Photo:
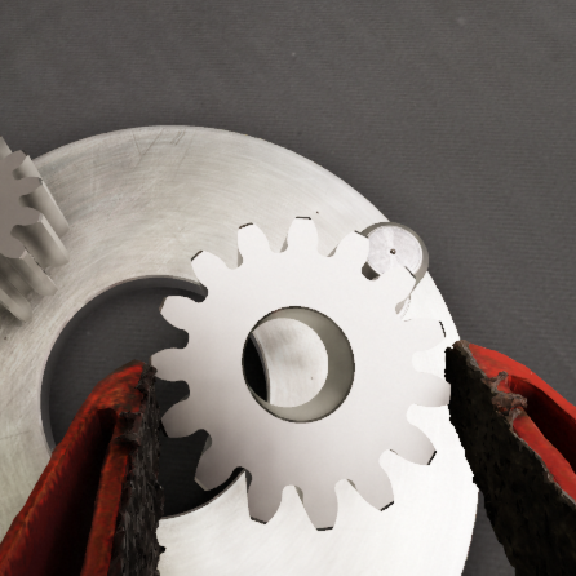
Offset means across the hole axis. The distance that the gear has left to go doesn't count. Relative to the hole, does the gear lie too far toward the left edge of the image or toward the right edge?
It lies too far toward the right edge.

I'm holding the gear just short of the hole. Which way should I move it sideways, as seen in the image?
Left.

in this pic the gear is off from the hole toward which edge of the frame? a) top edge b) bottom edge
b

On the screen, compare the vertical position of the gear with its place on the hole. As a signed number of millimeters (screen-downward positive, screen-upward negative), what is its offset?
+0.9 mm

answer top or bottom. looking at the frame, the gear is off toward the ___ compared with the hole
bottom

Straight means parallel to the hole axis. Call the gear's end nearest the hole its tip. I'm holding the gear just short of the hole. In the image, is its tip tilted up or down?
Up

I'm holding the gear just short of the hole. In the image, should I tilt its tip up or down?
Down

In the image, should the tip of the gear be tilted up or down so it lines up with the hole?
down
